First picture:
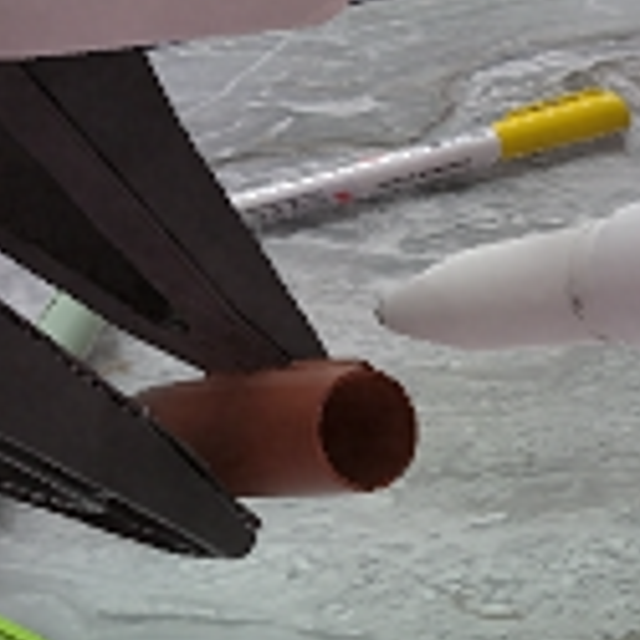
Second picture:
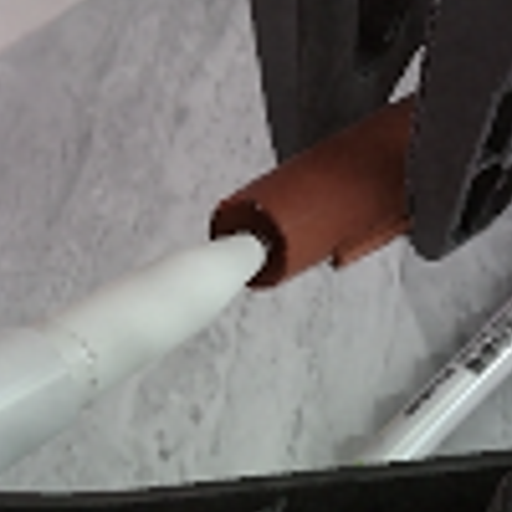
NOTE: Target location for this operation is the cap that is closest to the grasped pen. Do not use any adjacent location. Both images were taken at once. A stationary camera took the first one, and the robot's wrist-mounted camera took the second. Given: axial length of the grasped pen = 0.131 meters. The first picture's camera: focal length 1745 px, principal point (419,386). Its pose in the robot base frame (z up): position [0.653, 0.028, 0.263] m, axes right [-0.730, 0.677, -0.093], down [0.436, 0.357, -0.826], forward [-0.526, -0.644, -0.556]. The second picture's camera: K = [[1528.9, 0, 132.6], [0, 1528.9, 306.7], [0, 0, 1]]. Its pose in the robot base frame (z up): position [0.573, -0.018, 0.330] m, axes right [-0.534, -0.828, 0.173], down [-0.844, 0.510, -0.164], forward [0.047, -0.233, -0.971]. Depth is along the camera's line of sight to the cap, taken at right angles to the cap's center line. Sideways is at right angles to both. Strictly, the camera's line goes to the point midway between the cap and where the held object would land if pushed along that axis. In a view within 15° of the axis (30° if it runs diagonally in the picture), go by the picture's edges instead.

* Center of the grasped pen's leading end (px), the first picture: (381,314)
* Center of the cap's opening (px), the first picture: (367,429)
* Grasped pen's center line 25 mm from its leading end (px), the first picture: (582,285)
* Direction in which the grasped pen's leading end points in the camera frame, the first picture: [-0.57, 0.05, 0.82]
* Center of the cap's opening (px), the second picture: (247,244)
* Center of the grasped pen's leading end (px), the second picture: (265,241)
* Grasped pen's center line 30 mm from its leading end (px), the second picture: (49,372)
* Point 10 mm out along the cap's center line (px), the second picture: (186,280)
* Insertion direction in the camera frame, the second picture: [0.66, -0.38, 0.64]
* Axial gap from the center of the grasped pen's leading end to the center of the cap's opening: 7 mm
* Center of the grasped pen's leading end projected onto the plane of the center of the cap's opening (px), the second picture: (310,215)
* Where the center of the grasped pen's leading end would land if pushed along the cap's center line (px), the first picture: (333,321)
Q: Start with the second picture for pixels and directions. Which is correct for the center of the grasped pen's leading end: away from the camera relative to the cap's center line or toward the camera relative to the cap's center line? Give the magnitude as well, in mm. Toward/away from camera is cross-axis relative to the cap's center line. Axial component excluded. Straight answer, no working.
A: Toward, 10 mm
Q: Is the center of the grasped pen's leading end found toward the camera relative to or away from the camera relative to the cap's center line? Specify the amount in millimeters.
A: Toward, 10 mm
